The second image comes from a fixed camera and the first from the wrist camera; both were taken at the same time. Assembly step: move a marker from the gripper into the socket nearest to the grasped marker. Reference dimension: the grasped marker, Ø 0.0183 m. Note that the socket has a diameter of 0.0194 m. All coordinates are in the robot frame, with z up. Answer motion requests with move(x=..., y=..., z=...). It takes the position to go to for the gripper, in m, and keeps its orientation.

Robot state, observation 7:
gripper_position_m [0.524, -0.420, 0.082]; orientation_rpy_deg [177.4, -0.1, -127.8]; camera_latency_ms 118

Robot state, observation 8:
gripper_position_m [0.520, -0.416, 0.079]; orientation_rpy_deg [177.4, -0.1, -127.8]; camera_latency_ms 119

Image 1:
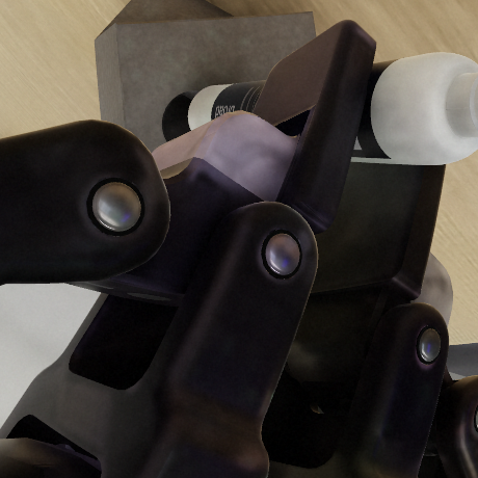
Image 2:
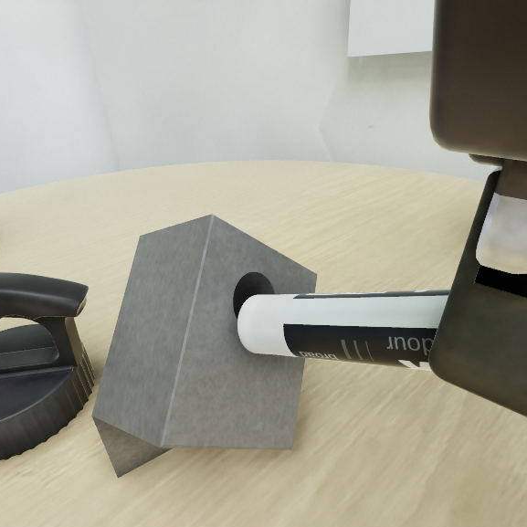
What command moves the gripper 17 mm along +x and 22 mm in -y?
move(x=0.537, y=-0.438, z=0.079)
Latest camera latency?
119 ms
